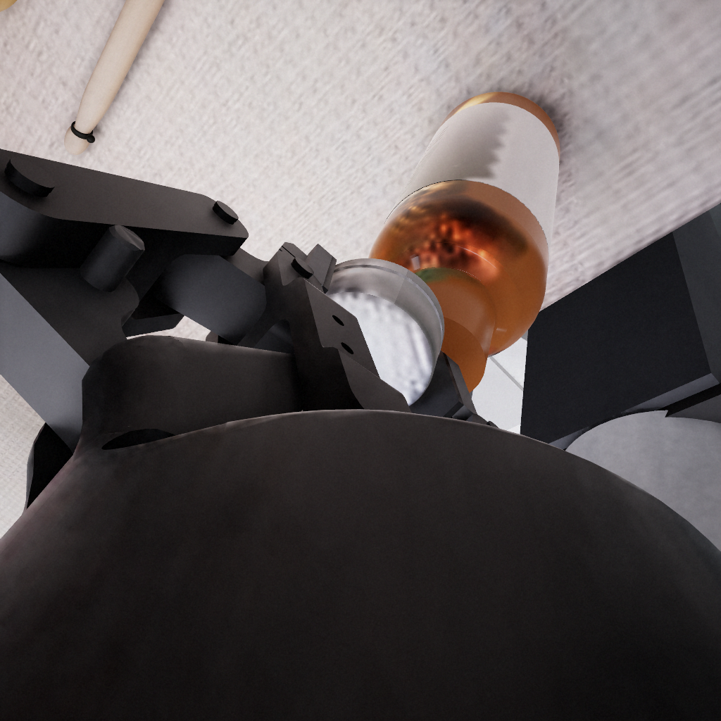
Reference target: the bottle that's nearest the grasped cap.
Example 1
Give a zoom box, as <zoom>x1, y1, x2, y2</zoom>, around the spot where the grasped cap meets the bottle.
<zoom>170, 190, 510, 530</zoom>
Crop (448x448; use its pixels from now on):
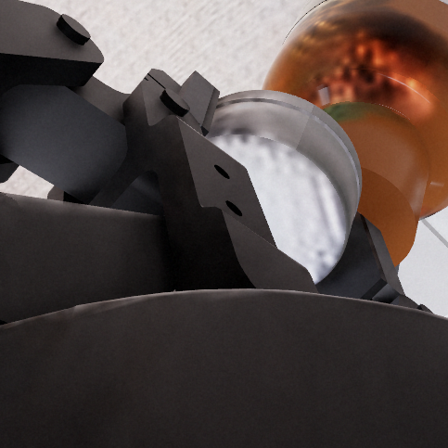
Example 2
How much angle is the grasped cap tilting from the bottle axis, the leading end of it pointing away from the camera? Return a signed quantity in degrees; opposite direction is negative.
+7
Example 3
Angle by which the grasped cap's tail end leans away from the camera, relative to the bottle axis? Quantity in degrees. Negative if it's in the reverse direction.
-7
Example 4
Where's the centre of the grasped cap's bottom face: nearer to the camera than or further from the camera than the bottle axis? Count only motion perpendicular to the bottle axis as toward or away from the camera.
nearer
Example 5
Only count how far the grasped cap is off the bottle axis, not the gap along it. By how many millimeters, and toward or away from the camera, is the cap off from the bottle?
10 mm toward the camera.
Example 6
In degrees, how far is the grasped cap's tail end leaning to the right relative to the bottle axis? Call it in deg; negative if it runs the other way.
+2
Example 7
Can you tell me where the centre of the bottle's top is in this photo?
(340, 224)
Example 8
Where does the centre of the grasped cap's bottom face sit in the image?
(266, 176)
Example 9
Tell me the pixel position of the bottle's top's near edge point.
(362, 166)
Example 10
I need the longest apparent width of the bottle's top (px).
150
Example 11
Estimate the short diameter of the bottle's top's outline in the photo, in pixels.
114
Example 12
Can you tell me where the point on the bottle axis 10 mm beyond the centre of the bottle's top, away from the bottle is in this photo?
(332, 252)
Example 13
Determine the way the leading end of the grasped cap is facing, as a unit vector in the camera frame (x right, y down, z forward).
[0.19, -0.54, 0.82]
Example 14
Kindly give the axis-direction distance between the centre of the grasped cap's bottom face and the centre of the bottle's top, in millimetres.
5
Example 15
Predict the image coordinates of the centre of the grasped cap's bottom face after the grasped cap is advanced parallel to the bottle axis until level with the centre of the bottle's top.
(272, 163)
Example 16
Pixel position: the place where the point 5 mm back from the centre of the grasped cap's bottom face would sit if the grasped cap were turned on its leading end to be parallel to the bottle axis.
(261, 190)
